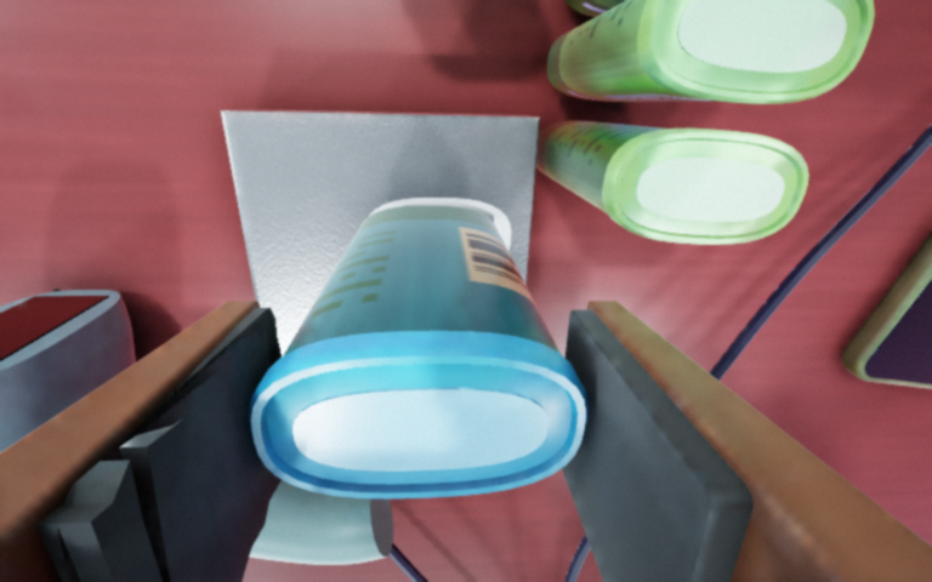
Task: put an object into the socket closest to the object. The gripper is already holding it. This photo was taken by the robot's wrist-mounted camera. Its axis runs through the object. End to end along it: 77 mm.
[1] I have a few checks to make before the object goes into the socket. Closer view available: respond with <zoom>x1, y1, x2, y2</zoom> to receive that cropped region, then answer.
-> <zoom>240, 90, 670, 520</zoom>
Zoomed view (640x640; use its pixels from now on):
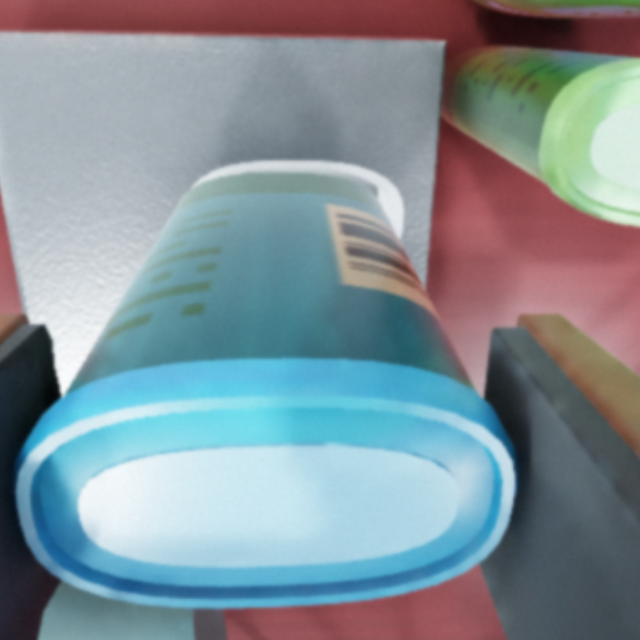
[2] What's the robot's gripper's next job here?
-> Shift the object 2.8 mm right and 3.5 mm to the far side. Then slide it straight in.
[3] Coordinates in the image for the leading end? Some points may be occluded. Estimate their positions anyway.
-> (281, 227)
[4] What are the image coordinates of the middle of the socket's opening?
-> (295, 220)
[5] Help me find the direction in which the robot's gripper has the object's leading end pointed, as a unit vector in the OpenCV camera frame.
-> [-0.07, -0.39, 0.92]
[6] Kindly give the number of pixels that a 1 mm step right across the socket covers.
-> 4.7
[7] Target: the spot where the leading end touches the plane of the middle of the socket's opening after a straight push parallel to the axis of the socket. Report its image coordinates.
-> (282, 204)
